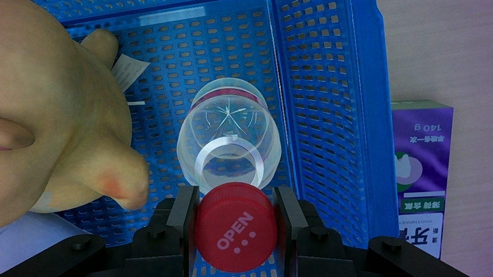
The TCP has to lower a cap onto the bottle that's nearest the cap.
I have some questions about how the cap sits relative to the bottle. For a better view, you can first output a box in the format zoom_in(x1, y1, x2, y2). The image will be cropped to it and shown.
zoom_in(110, 67, 320, 277)
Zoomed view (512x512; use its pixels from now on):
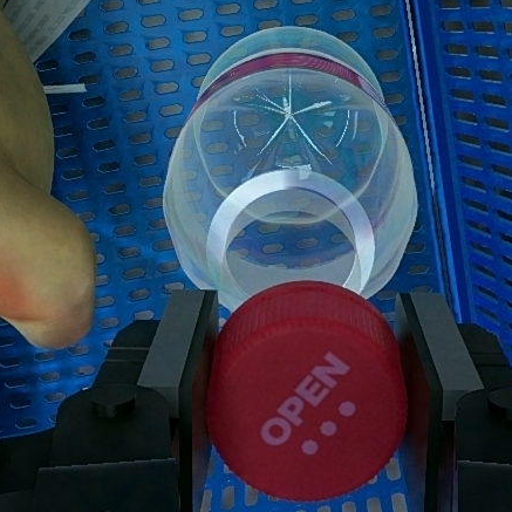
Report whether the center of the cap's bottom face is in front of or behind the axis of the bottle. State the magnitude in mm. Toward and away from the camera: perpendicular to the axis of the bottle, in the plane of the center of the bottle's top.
5.3 mm behind
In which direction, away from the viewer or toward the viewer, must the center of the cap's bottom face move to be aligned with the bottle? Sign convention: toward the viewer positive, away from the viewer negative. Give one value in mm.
5.3
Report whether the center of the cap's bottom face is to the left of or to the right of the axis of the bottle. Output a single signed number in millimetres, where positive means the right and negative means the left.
2.3
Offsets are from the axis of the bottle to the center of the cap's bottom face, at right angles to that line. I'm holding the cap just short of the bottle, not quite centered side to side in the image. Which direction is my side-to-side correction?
Leftward.
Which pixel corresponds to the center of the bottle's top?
[290, 252]
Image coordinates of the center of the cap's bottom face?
[306, 369]
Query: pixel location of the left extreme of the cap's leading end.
[210, 372]
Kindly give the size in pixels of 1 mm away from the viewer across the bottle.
5.0
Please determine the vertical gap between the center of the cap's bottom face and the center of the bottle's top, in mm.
40.8
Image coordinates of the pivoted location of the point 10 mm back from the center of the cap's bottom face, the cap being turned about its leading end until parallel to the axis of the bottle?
[307, 399]
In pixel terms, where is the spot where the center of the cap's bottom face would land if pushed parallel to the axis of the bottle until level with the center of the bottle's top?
[303, 278]
